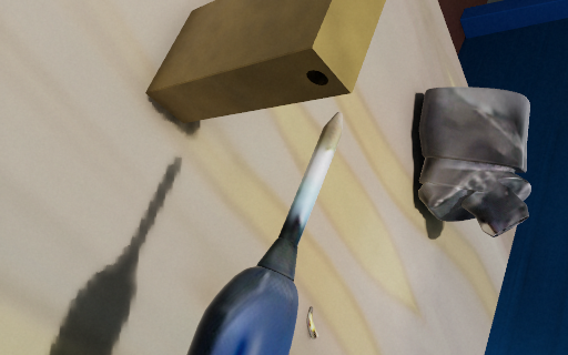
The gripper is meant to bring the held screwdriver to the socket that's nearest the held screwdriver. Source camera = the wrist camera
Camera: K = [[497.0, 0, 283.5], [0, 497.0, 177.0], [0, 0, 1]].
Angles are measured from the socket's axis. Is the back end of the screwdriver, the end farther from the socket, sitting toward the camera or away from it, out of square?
Away from it

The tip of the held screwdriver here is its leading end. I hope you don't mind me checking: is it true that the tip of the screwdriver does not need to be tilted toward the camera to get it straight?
Yes

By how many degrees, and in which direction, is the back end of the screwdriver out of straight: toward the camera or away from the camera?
3.2°, away from the camera

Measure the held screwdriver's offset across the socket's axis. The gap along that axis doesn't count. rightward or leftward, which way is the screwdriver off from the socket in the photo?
rightward
